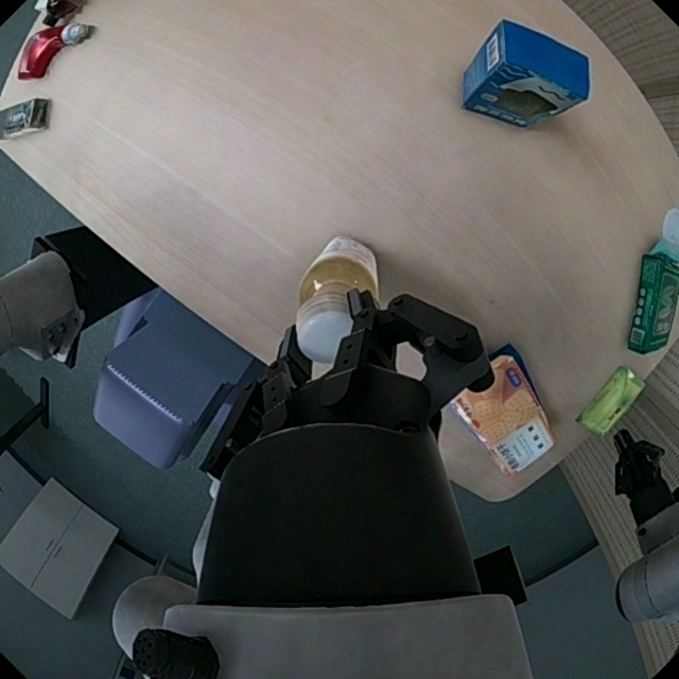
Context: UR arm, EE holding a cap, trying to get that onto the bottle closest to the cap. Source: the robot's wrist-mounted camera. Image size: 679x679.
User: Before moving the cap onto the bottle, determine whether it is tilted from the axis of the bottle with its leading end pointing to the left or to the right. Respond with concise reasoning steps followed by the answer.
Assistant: Leading end at (328, 320)
20 mm back along its center line: (331, 340)
If it were straight, that would be at (324, 333)
The difference has a component of 8.5 px to the right
At about 1.72 px/mm, that's 8.5 / 1.72 = 4.9 mm
Its rear end leans asin(4.9 / 20) = 14° that way, so its leading end points to the left
Answer: left
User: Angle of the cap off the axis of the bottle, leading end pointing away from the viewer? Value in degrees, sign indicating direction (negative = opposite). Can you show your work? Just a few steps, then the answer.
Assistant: Leading end at (328, 320)
20 mm back along its center line: (331, 340)
If it were straight, that would be at (324, 333)
The difference has a component of 6.2 px away from the viewer
At about 1.55 px/mm, that's 6.2 / 1.55 = 4.0 mm
Its rear end leans asin(4.0 / 20) = 12° that way, so its leading end points toward the viewer
Answer: -12
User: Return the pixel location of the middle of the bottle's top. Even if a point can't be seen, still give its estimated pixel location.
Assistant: (332, 317)
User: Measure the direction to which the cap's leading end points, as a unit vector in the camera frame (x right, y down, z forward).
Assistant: [-0.13, -0.64, 0.76]
